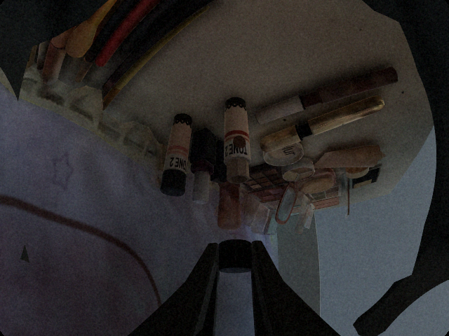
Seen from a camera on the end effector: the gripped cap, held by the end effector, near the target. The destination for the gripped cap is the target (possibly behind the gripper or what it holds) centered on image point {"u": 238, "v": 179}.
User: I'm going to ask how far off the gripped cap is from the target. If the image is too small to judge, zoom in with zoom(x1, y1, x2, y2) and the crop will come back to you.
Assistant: zoom(150, 130, 320, 300)
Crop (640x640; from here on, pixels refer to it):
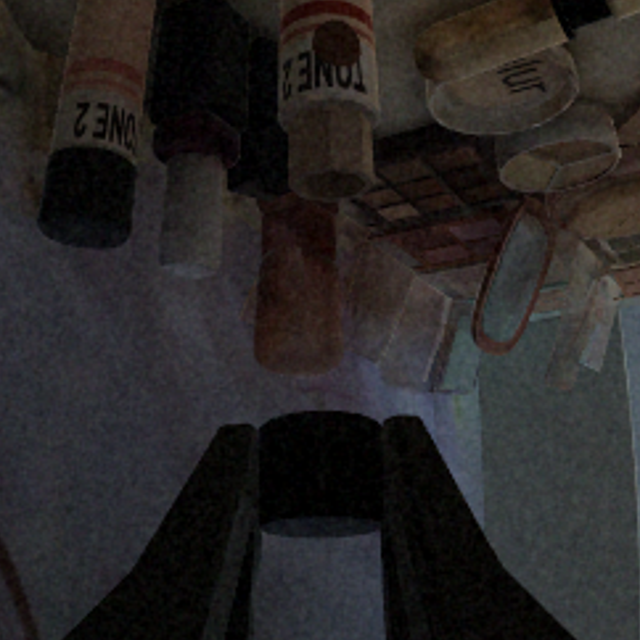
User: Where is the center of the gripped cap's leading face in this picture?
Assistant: (320, 429)
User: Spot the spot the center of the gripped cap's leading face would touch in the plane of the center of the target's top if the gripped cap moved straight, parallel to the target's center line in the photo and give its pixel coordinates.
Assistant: (317, 179)
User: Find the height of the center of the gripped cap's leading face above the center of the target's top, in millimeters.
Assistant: 43 mm
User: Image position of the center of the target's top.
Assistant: (331, 185)
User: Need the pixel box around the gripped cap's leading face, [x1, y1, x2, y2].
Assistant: [257, 408, 384, 447]
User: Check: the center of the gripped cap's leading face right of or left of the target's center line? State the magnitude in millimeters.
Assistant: left, 2 mm
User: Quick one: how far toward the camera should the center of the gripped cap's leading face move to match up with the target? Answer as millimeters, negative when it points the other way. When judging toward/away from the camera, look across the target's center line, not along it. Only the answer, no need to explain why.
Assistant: -3
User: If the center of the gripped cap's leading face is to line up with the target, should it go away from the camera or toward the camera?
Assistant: away
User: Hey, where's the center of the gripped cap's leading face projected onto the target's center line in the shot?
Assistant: (335, 430)
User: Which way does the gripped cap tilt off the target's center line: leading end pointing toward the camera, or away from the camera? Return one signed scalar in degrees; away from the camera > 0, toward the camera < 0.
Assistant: 14
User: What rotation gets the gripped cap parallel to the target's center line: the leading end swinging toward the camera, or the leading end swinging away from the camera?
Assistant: toward
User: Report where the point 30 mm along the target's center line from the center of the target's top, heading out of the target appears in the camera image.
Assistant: (334, 352)
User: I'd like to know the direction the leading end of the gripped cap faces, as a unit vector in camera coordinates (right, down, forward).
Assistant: [0.01, -0.75, 0.66]
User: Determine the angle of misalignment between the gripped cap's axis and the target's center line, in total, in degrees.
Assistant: 14 degrees
